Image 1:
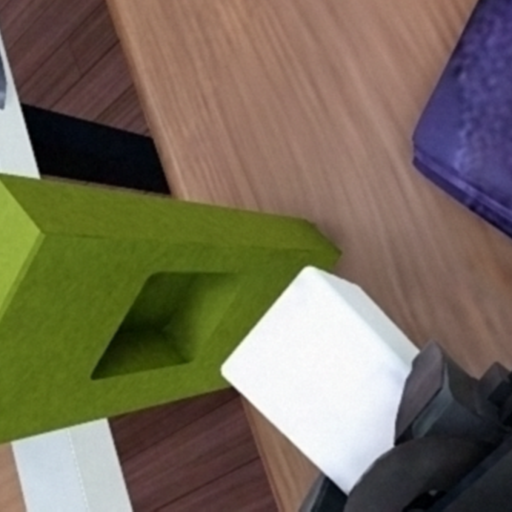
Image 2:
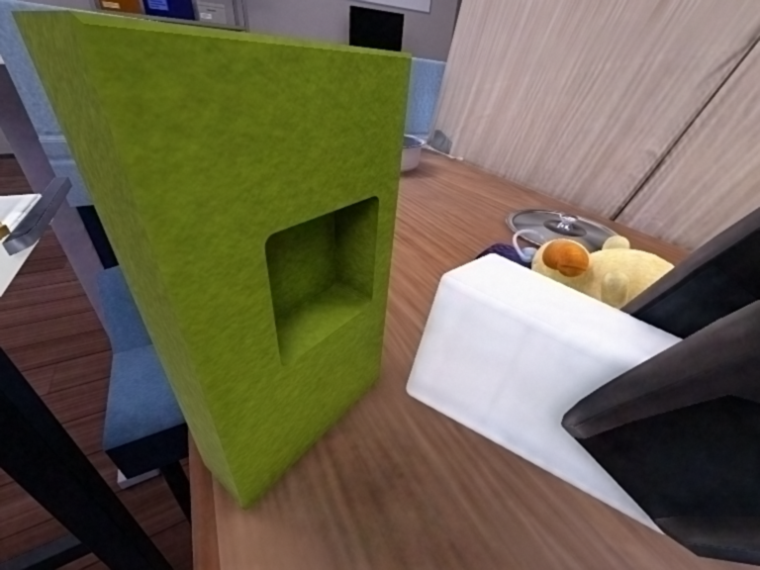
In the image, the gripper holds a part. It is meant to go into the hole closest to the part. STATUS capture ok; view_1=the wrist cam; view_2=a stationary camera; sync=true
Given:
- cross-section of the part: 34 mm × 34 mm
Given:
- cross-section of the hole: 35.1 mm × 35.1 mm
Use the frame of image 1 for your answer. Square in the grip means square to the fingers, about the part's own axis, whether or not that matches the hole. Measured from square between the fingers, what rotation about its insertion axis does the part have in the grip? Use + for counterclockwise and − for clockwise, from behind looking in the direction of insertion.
-7°
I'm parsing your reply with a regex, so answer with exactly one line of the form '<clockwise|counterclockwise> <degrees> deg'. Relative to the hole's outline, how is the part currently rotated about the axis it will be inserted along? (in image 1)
clockwise 13 deg
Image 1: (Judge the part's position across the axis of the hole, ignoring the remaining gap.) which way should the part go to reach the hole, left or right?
left
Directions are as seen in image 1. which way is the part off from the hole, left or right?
right
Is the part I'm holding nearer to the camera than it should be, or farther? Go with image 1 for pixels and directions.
It's nearer than it should be.
